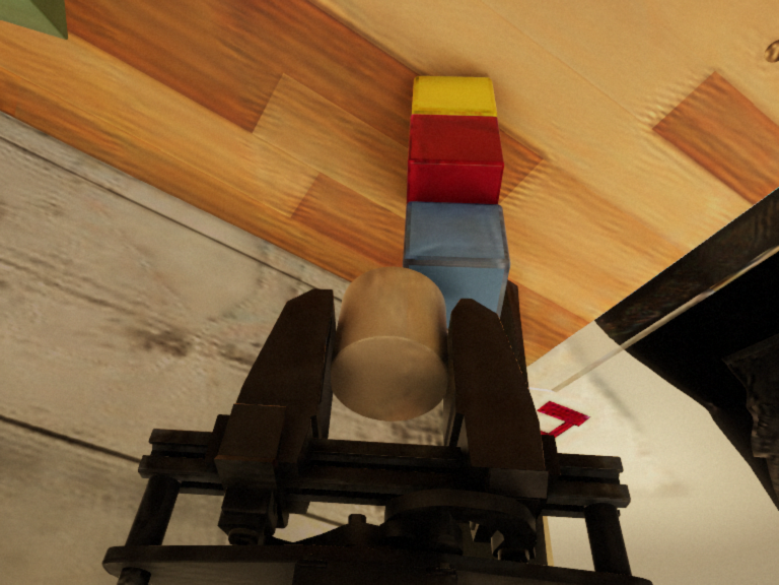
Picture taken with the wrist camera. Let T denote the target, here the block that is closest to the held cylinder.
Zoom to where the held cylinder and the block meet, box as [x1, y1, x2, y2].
[220, 110, 620, 510]
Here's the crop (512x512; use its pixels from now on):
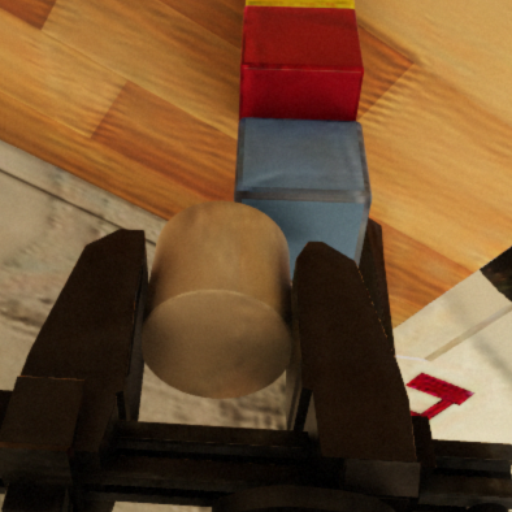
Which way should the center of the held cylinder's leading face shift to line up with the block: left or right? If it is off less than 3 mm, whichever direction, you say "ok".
right
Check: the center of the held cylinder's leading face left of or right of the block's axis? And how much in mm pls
left, 17.0 mm
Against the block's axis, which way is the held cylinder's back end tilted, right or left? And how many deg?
right, 1°
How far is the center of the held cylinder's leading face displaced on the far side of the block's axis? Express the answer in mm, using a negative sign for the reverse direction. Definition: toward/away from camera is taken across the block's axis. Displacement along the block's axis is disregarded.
-4.1
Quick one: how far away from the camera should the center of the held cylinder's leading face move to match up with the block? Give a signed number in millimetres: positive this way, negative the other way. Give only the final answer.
+4.1
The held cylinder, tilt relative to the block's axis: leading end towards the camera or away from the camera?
away
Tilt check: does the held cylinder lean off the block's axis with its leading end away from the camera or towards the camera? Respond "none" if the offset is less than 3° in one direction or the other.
away
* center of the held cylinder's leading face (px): (222, 254)
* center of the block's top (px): (298, 242)
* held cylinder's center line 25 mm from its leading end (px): (216, 334)
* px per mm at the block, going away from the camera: 3.1
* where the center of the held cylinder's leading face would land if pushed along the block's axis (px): (224, 228)
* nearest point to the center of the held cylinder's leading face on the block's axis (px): (299, 268)
